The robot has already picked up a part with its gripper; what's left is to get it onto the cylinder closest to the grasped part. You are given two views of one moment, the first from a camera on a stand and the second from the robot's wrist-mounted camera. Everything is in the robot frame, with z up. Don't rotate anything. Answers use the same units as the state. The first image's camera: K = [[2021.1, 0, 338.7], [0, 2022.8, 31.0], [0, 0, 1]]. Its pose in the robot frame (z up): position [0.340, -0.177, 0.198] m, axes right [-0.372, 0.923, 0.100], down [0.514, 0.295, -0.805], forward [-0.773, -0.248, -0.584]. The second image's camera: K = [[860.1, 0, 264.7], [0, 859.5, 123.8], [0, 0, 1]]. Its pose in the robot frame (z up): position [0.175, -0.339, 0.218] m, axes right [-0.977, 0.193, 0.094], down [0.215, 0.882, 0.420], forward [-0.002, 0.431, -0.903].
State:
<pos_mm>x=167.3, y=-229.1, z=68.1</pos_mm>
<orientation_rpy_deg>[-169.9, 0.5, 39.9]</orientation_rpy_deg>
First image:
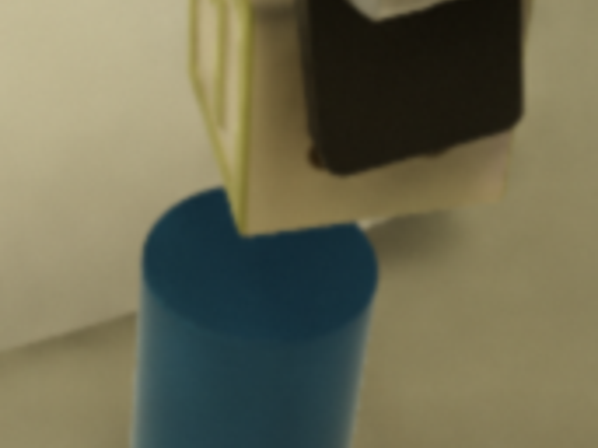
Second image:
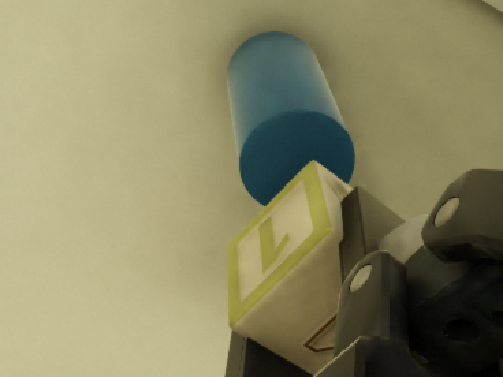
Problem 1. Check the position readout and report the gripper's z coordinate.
68.1 mm
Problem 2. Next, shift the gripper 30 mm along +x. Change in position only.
x=30.0, y=0.0, z=0.0
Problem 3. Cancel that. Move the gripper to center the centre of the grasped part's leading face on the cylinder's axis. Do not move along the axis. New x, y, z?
x=167.7, y=-237.0, z=68.1
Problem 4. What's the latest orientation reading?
[-169.9, 0.5, 39.9]
